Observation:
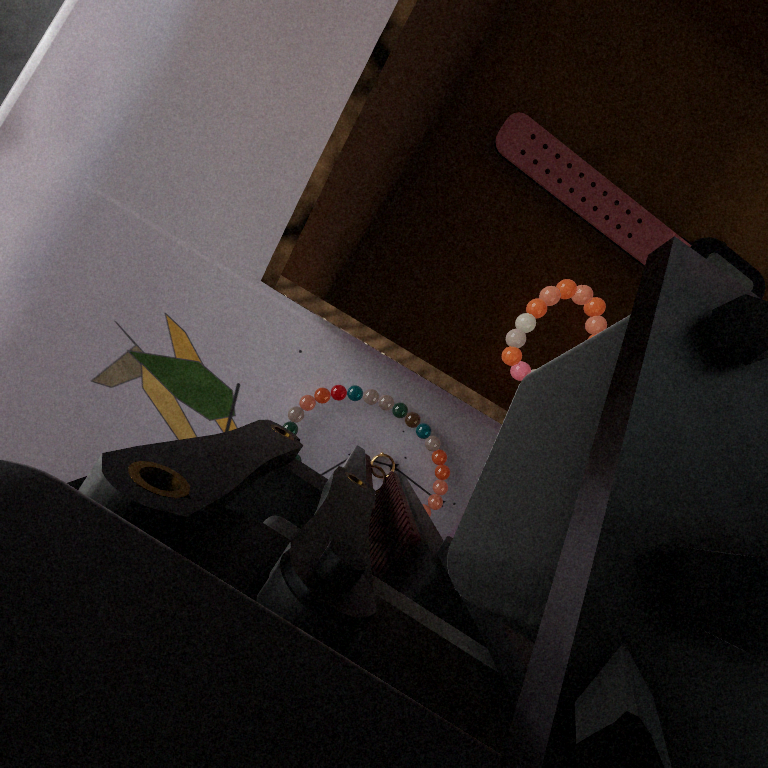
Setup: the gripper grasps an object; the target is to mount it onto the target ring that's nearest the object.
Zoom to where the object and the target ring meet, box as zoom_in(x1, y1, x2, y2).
zoom_in(330, 430, 430, 530)
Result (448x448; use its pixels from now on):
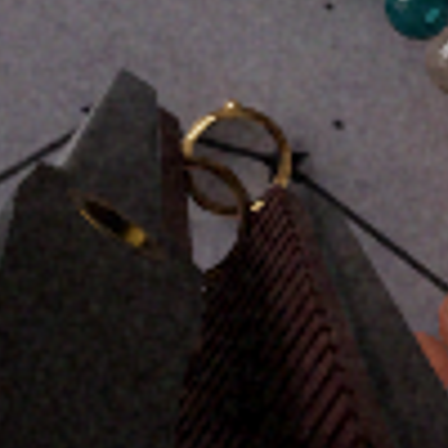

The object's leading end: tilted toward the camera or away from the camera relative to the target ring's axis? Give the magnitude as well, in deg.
Hard to tell from this view: somewhere between 12 deg toward and 18 deg away. A closer look or another angle would help.

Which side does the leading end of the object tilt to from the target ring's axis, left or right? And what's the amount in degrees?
Can't tell exactly from this view: somewhere between 20 deg left and 9 deg right. A closer look or another angle would help.

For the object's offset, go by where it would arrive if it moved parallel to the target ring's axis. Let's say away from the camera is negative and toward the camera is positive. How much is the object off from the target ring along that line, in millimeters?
+3.6 mm

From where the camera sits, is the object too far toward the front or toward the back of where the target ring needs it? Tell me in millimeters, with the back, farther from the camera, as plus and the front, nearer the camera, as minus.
-3.6 mm

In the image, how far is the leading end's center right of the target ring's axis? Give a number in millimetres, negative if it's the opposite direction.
-5.7

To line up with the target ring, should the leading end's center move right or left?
right
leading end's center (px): (190, 219)
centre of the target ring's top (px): (235, 161)
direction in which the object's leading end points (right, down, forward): [-0.08, 0.04, 1.00]
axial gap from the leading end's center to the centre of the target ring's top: 25.2 mm
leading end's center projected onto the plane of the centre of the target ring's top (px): (178, 141)
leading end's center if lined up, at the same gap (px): (256, 241)
